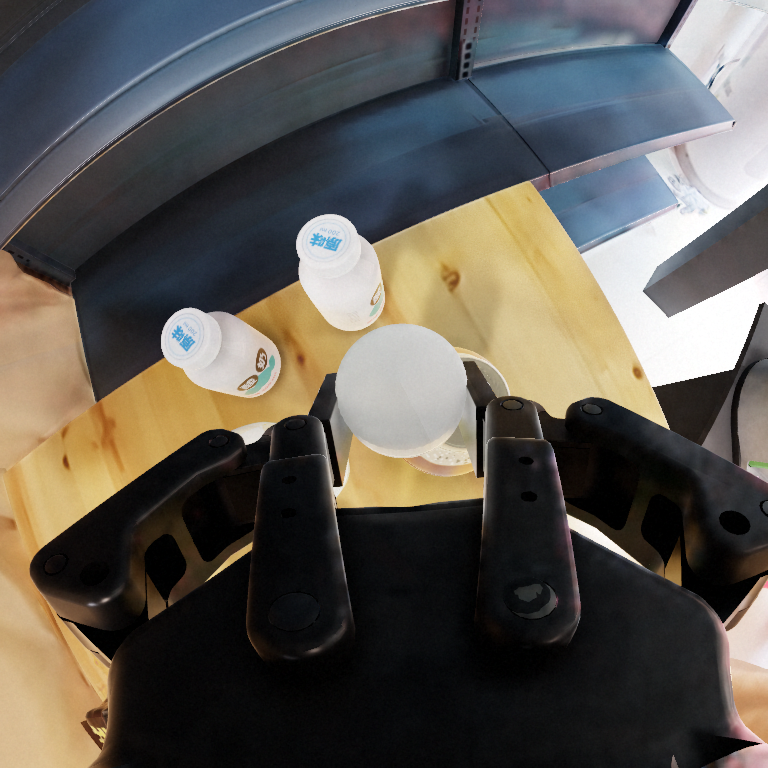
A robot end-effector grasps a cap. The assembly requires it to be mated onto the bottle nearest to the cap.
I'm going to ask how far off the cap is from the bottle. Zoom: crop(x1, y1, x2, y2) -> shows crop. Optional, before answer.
crop(190, 150, 570, 530)
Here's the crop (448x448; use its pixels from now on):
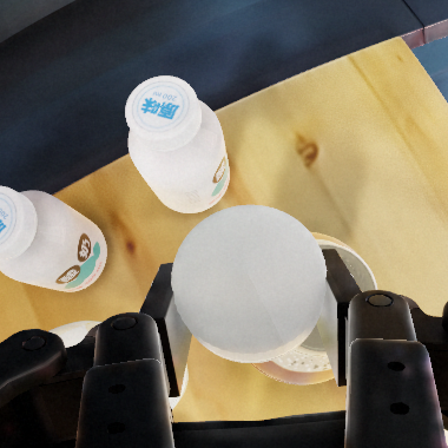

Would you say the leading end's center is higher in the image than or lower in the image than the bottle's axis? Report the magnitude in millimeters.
1 mm higher

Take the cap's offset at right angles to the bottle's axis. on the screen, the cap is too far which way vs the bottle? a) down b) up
b

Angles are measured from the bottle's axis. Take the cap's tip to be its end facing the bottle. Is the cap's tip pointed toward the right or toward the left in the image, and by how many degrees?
Toward the right, 2.5°

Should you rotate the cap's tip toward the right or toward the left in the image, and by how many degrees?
Toward the left, 2.5°

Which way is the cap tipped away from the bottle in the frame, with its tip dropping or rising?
dropping

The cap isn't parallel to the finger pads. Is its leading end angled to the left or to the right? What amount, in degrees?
1.6 deg right
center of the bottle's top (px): (324, 297)
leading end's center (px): (251, 292)
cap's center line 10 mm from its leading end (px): (249, 281)
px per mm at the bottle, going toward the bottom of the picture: 3.5
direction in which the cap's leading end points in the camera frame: [0.10, 0.31, 0.94]

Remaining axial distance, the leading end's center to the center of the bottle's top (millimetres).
Can't tell exactly from nearly end-on: probably 0 to 12 mm. A side view would settle it.
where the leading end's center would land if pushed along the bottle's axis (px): (251, 293)
